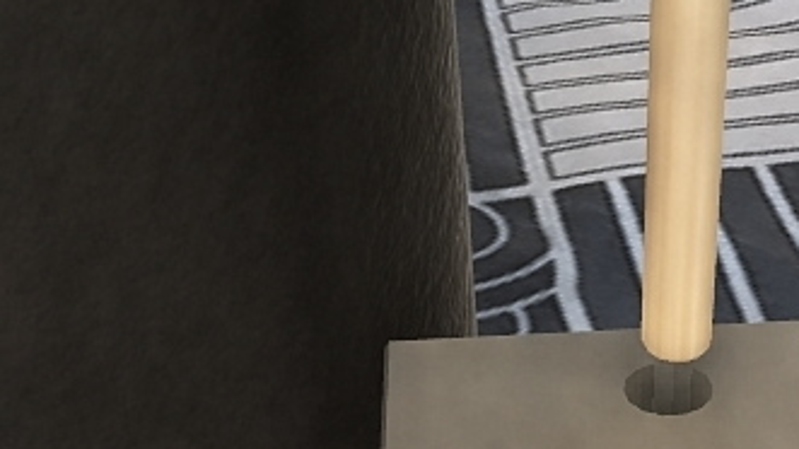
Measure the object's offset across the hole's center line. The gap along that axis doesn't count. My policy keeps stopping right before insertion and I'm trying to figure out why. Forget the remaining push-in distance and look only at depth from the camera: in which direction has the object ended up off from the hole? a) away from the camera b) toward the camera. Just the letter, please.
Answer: a
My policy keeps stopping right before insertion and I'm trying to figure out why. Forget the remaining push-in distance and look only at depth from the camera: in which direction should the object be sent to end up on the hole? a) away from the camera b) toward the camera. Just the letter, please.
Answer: b
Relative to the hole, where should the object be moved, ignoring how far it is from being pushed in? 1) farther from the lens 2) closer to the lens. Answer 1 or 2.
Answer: 2
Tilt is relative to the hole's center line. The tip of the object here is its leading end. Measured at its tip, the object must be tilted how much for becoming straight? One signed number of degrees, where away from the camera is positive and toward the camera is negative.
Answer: -1.6°
